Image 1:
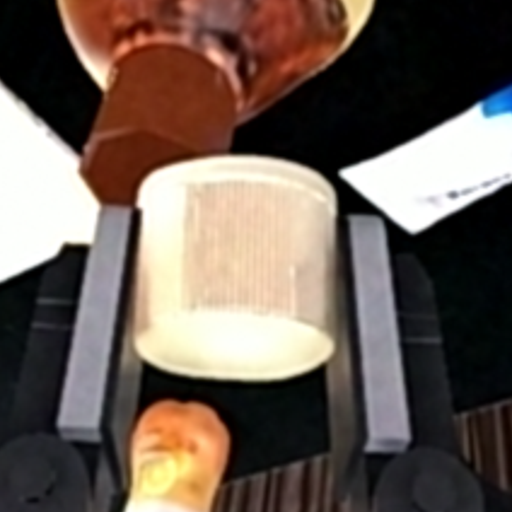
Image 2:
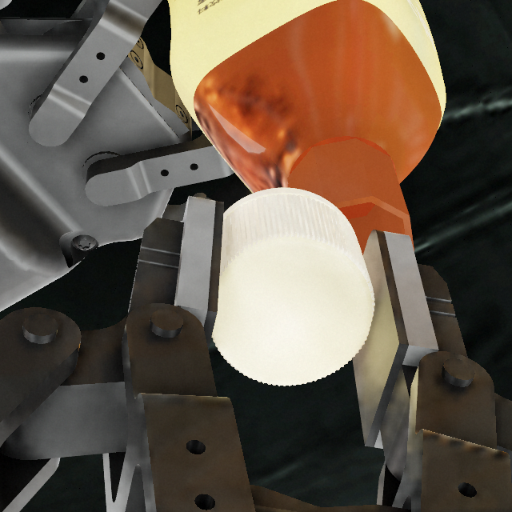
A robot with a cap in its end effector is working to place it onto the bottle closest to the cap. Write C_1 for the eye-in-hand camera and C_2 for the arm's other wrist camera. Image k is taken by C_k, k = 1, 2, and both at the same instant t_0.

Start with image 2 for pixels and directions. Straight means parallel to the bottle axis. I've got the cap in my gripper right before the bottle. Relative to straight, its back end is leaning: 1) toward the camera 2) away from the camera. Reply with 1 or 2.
1
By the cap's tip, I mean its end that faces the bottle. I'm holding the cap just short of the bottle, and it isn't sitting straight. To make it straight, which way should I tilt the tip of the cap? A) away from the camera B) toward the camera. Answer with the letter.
B
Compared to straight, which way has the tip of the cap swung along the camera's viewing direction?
Away from the camera
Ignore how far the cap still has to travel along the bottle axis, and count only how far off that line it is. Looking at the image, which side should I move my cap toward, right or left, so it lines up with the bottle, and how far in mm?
Right, 15.1 mm
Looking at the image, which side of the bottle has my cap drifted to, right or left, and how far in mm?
Left, 15.1 mm
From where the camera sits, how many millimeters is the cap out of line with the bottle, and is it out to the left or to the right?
15.1 mm, to the left
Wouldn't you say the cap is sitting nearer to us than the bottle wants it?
Yes
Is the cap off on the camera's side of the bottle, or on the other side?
the camera's side
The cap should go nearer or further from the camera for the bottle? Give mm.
Further, 4.1 mm.
